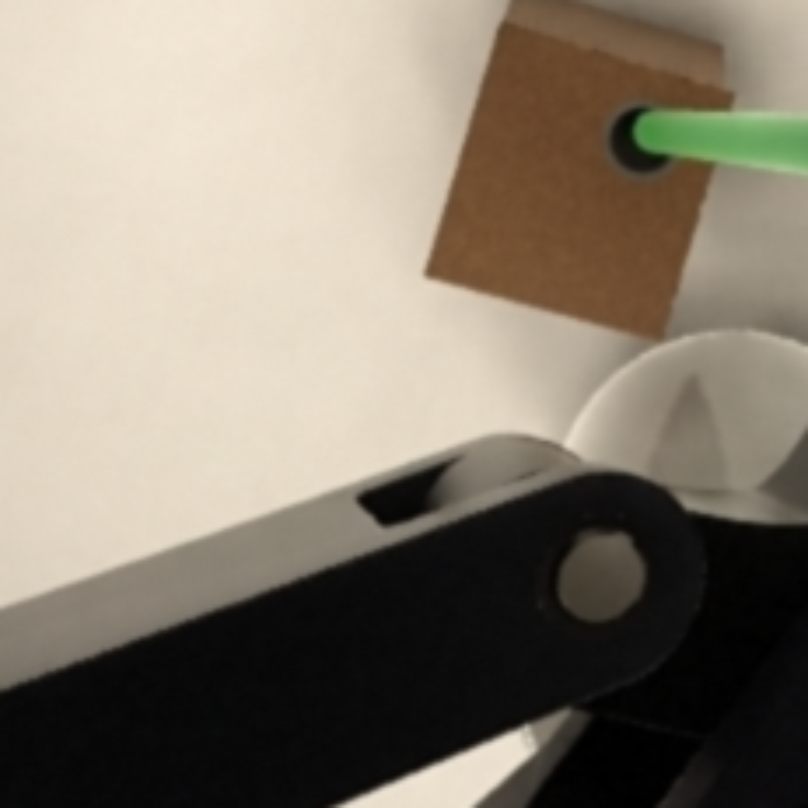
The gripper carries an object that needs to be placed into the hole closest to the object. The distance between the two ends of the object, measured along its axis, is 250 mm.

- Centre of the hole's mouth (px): (643, 140)
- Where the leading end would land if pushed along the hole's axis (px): (645, 129)

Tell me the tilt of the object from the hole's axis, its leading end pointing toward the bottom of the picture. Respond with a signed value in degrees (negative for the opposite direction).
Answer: 0

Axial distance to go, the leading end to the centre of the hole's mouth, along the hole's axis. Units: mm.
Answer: Unclear from nearly end-on: probably 6 to 42 mm. A look from the side would settle it.

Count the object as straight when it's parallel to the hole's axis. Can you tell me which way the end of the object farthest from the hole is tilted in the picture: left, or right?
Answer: Right

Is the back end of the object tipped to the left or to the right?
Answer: right
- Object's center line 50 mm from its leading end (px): (719, 137)
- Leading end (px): (654, 131)
